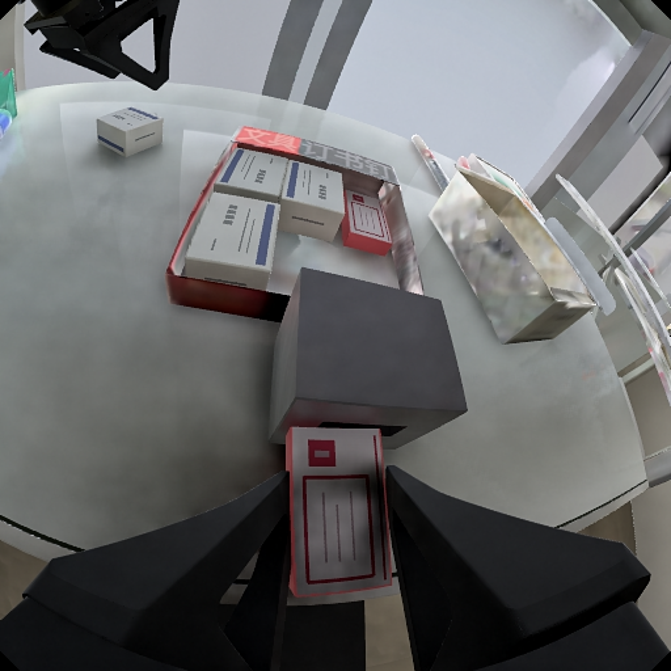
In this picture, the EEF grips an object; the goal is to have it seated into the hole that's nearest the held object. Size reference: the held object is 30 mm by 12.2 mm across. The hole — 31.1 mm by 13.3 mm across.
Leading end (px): [332, 432]
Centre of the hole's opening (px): [360, 429]
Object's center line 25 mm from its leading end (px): [335, 506]
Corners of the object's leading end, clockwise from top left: [290, 426], [380, 428], [367, 436], [285, 435]
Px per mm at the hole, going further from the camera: 0.8
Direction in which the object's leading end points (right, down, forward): [-0.05, -0.86, 0.51]
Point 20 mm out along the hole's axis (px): [363, 486]
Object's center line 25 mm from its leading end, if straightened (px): [334, 506]
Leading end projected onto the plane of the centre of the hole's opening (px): [332, 428]
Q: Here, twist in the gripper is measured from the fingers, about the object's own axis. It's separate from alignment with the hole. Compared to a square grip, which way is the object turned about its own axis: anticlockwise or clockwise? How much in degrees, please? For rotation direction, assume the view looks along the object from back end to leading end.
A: Clockwise, 18°
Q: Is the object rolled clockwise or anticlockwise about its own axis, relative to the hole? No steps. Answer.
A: Anticlockwise
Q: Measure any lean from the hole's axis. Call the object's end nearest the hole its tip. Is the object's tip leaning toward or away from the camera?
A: It's leaning toward the camera.
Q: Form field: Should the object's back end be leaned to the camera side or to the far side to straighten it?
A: The back end should be leaned 2° to the camera side.
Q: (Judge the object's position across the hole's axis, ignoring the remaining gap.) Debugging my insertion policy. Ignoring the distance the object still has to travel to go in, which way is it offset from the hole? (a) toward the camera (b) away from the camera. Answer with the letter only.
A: a
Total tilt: 3°
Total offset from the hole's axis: 1.0 cm
